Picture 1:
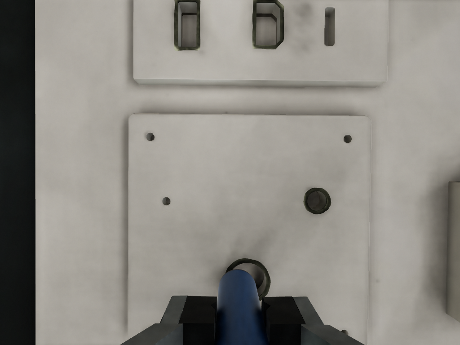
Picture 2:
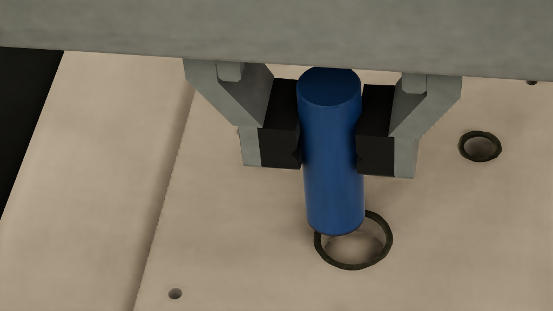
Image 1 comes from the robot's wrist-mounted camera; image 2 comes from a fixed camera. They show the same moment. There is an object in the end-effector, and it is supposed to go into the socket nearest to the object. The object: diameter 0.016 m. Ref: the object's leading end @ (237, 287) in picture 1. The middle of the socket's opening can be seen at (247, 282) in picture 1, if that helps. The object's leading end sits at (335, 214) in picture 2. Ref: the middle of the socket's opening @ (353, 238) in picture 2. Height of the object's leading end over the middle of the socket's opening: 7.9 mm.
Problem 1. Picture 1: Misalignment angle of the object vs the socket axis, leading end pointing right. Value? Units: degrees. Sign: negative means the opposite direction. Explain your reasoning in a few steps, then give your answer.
Leading end at (237, 287)
30 mm back along its center line: (240, 332)
If it were straight, that would be at (240, 332)
The difference has a component of 0.2 px right
At about 3.23 px/mm, that's 0.2 / 3.23 = 0.1 mm
Its tail end leans asin(0.1 / 30) = 0° that way
Final answer: 0
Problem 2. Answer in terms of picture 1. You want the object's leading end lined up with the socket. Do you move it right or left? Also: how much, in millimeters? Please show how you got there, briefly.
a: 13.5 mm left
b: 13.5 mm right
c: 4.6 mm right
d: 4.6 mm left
Leading end at (237, 287), socket at (247, 282)
Gap along the axis ≈ 7.9 mm
Pushed straight in, it lands at (236, 279)
Its miss has a component of 10.0 px left
Scale that way ≈ 2.17 px/mm
Offset = 10.0 / 2.17 = 4.6 mm
Final answer: c
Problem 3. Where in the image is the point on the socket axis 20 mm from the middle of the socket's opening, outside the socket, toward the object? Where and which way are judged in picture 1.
(250, 305)
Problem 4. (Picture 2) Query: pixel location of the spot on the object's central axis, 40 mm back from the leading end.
(330, 110)
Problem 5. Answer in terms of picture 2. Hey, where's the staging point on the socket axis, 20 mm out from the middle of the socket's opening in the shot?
(351, 190)
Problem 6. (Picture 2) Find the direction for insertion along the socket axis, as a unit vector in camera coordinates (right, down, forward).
[0.07, 0.68, 0.73]
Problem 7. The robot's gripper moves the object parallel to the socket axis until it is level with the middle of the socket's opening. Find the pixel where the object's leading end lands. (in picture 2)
(336, 233)
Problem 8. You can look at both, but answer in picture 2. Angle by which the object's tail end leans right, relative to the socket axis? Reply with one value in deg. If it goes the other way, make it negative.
0
